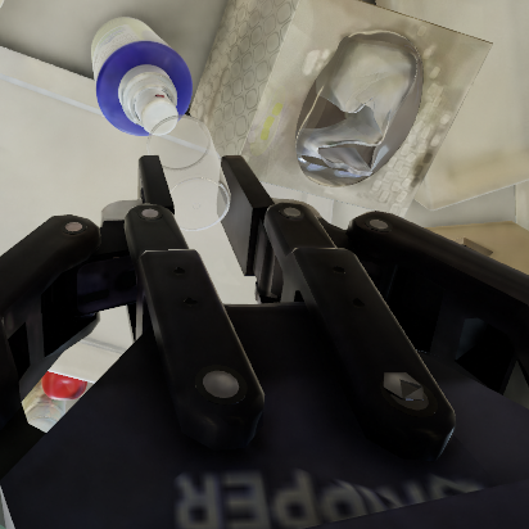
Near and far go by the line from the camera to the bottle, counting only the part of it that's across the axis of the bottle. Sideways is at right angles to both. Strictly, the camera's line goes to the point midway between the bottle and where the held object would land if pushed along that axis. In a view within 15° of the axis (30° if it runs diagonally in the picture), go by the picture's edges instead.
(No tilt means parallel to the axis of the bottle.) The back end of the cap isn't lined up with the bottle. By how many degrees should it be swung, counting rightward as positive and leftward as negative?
+6.9°
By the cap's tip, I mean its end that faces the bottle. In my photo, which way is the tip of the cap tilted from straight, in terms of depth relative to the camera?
Toward the camera
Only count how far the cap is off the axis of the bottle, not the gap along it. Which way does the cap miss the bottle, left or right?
right
